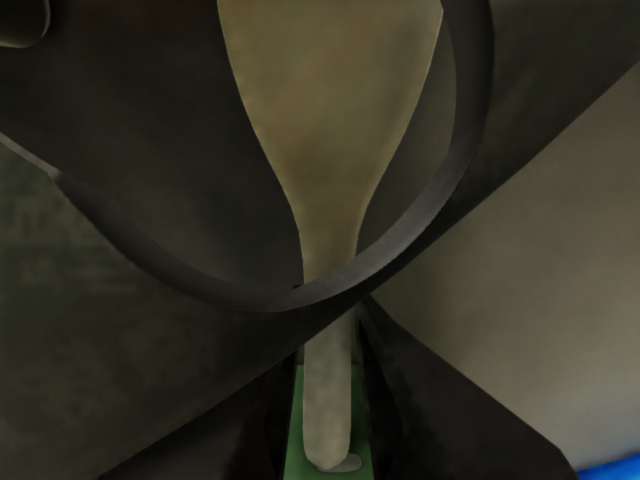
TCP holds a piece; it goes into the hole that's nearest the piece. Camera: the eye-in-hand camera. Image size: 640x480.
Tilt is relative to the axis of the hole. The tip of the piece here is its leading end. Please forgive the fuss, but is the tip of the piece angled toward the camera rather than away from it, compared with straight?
Yes
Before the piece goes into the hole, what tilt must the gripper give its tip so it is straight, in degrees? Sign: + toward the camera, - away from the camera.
-6°
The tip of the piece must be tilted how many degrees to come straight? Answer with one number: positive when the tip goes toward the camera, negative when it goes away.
-6°
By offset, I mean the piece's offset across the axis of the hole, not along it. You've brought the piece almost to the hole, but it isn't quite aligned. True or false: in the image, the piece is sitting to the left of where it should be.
True
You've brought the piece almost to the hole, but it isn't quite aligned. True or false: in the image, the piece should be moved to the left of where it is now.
False
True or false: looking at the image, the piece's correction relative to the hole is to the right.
True
